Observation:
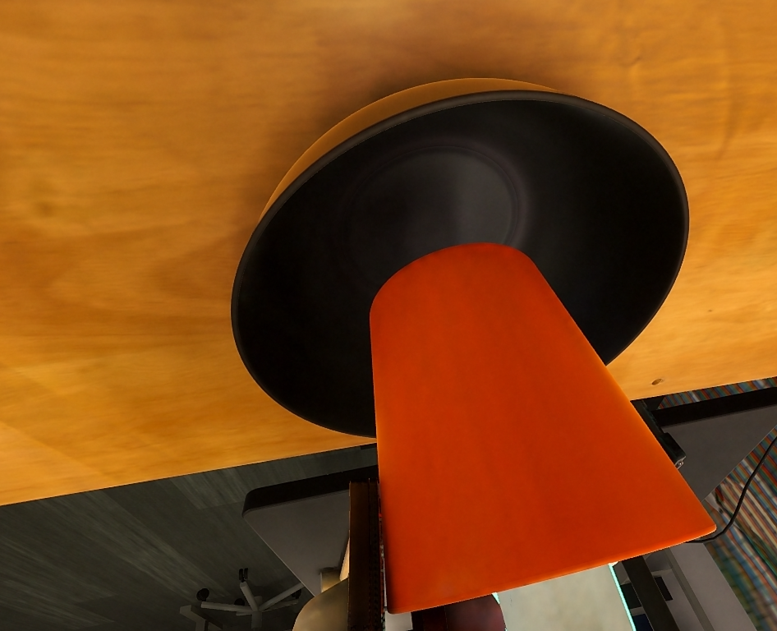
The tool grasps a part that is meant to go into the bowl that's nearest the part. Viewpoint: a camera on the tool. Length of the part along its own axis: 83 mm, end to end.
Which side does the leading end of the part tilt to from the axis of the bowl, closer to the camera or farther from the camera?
closer

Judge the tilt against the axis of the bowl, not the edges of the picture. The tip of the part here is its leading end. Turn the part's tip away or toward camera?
away

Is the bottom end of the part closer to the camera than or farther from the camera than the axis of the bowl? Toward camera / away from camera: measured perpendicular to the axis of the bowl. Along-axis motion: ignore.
closer

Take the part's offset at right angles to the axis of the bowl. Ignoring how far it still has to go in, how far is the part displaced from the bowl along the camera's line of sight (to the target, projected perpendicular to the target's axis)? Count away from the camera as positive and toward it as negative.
-25.5 mm

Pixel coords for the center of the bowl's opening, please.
(465, 324)

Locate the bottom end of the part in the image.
(450, 294)

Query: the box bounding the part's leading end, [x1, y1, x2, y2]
[371, 239, 528, 335]

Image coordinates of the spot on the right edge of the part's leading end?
(528, 266)

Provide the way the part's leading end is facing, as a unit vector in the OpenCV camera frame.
[-0.22, -0.83, 0.51]

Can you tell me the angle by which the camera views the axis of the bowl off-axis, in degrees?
50.3

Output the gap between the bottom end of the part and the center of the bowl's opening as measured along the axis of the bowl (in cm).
0.63

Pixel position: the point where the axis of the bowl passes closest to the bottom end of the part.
(470, 336)

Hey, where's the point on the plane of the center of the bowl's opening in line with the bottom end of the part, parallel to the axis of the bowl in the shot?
(446, 281)

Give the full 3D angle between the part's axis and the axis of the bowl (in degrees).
12.7
